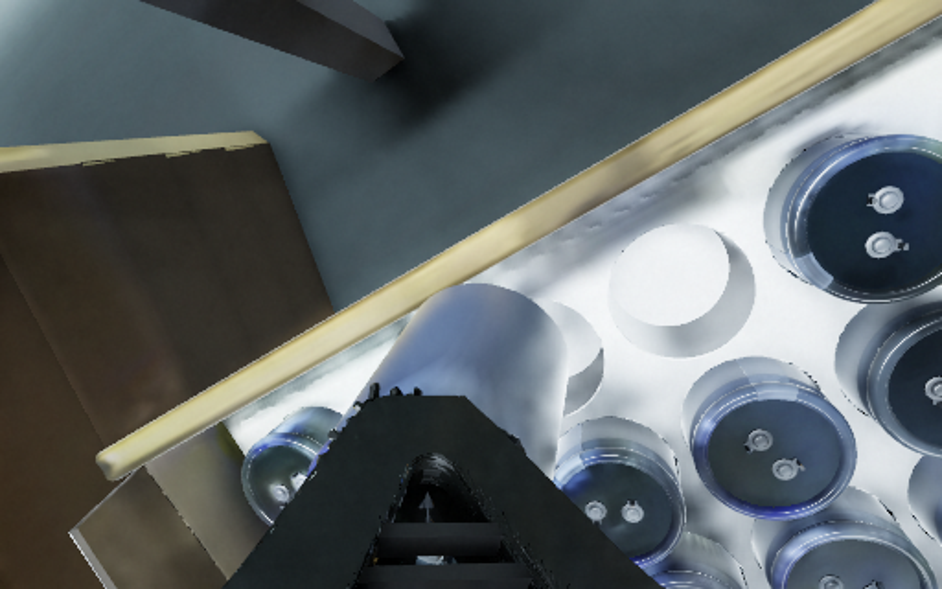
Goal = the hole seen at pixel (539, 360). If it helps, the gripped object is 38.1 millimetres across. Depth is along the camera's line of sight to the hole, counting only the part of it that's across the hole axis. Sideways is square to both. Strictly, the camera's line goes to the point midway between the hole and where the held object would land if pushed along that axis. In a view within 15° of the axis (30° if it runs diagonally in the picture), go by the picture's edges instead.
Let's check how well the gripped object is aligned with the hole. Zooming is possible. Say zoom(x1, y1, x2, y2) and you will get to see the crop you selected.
zoom(240, 120, 690, 570)
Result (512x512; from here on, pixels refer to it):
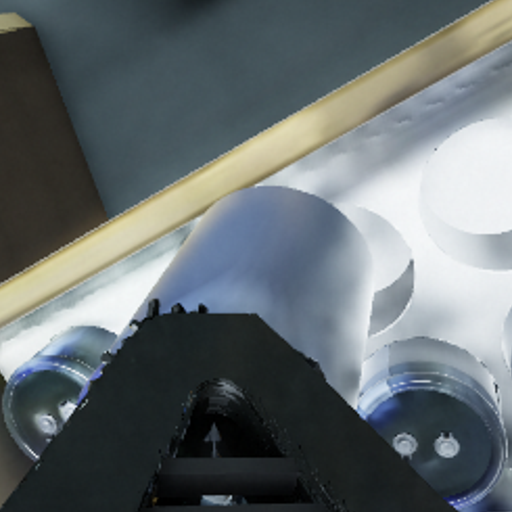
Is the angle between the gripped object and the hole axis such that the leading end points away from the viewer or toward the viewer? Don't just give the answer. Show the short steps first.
If it were straight, the gripped object would be seen about 23° from end-on
It's seen about 35° from end-on
Its rear end leans 35 - 23 = 12° away from the viewer, so its leading end points toward the viewer
So: Toward
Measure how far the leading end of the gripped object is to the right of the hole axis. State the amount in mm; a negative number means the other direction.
-13.3
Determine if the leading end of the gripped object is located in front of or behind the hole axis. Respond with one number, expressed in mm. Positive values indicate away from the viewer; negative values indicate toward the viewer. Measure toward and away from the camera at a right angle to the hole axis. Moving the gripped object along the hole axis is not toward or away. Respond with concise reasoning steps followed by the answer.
Leading end at [280, 267], hole at [340, 273]
Gap along the axis ≈ 42.4 mm
Pushed straight in, it lands at [313, 215]
Its miss has a component of 42.1 px toward the viewer
Scale that way ≈ 3.48 px/mm
Offset = 42.1 / 3.48 = 12.1 mm
So: -12.1
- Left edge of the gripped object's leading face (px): [194, 232]
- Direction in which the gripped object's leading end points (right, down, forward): [0.24, -0.44, 0.86]
